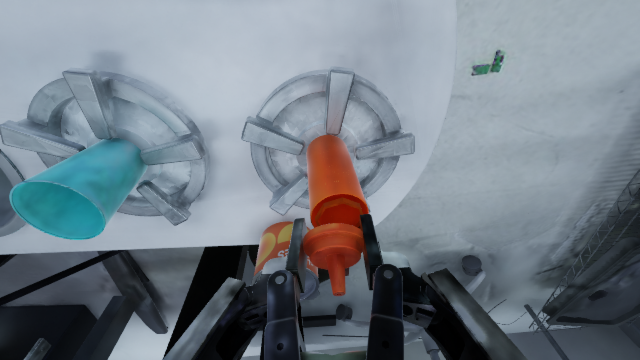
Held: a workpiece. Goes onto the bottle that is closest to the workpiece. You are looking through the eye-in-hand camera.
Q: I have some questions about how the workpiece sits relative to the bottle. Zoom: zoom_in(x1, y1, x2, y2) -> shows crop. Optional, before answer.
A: zoom_in(250, 180, 410, 340)
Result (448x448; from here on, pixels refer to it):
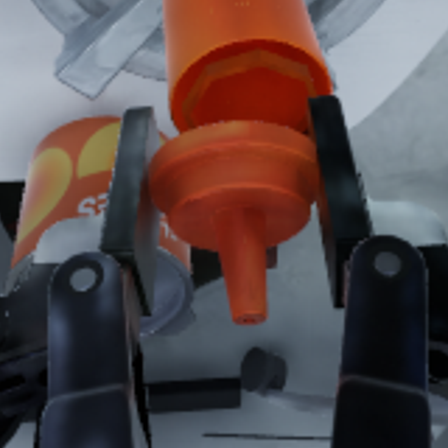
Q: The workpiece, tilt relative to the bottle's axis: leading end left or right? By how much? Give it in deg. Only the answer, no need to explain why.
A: 4° right
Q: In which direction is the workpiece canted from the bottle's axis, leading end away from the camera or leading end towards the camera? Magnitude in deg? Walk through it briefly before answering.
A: Leading end at (235, 166)
30 mm back along its center line: (244, 319)
If it were straight, that would be at (253, 300)
The difference has a component of 22.4 px away from the camera
At about 3.32 px/mm, that's 22.4 / 3.32 = 6.7 mm
Its back end leans asin(6.7 / 30) = 13° that way, so its leading end points towards the camera
Answer: 13° towards
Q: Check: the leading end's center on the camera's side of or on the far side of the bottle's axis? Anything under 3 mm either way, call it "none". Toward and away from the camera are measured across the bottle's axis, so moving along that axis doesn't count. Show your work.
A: Leading end at (235, 166), bottle at (253, 115)
Gap along the axis ≈ 8.7 mm
Pushed straight on, it lands at (230, 136)
Its miss has a component of 17.3 px away from the camera
Scale that way ≈ 3.39 px/mm
Offset = 17.3 / 3.39 = 5.1 mm
Answer: Far side
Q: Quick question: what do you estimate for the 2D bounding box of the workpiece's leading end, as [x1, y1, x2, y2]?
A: [149, 120, 321, 206]
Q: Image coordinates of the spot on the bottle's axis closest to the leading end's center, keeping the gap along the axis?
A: (258, 145)
